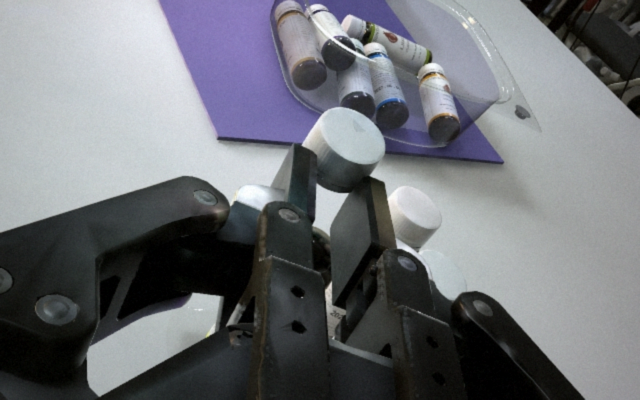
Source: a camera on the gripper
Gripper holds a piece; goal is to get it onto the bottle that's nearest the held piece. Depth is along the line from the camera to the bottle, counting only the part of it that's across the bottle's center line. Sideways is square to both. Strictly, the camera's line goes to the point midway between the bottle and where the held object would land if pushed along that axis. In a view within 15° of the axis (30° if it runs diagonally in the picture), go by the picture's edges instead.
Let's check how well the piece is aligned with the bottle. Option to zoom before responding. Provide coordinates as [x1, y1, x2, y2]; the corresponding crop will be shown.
[200, 80, 450, 330]
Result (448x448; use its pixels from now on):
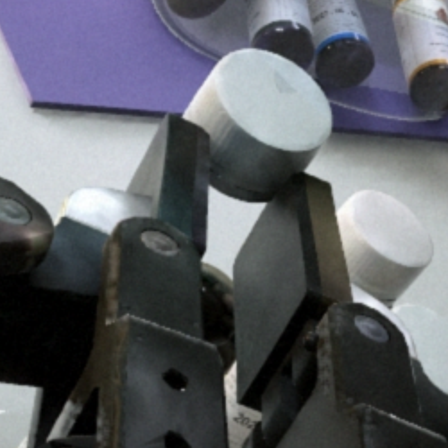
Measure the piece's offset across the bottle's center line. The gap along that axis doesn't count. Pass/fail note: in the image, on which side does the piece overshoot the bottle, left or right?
Left
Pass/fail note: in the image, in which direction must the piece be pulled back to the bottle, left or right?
Right
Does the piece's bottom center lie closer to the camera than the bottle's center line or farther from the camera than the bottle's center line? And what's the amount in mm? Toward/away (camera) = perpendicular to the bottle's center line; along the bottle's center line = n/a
farther, 2 mm
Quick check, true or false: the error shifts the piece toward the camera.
False
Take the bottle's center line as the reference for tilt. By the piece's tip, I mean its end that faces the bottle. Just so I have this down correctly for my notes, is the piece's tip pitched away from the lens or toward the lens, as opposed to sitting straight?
Away
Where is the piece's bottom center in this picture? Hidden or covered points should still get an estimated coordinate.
[237, 150]
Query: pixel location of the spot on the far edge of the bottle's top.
[222, 271]
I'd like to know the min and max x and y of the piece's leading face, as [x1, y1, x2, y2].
[177, 99, 294, 204]
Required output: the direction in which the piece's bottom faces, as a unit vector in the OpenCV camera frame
[-0.42, 0.56, 0.72]
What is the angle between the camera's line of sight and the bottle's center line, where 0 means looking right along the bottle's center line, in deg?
50°
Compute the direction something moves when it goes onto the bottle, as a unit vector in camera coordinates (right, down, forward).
[-0.47, 0.65, 0.60]
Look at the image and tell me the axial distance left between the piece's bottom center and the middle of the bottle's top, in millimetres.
27 mm
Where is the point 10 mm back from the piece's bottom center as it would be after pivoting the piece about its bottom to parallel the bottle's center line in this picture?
[267, 107]
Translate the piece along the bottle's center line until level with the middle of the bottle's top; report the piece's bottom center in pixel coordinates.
[164, 253]
